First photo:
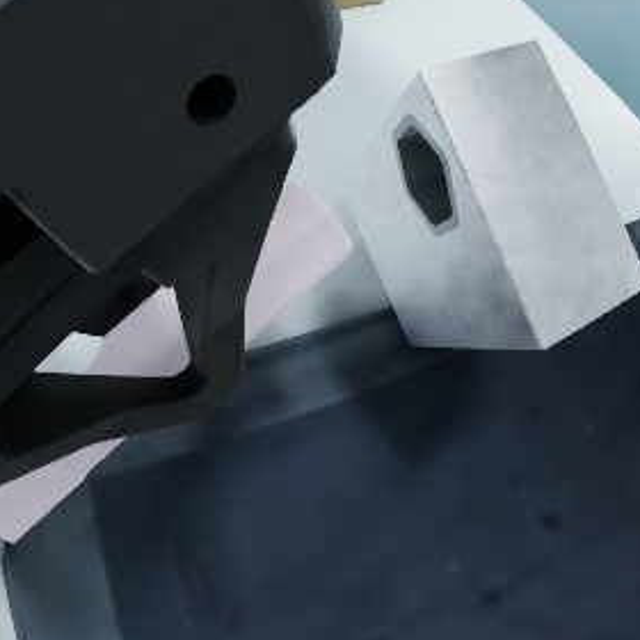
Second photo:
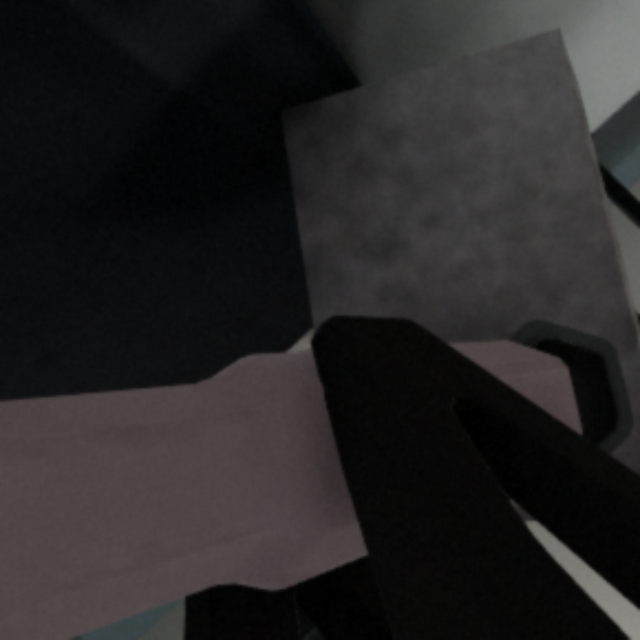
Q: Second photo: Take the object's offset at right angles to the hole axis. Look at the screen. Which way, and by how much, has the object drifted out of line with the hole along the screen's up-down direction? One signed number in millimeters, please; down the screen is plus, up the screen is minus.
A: +1 mm
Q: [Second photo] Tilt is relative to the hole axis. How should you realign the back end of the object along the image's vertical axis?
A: Tilt it up
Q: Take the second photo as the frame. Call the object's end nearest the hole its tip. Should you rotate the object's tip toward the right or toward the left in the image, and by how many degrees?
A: Toward the left, 18°
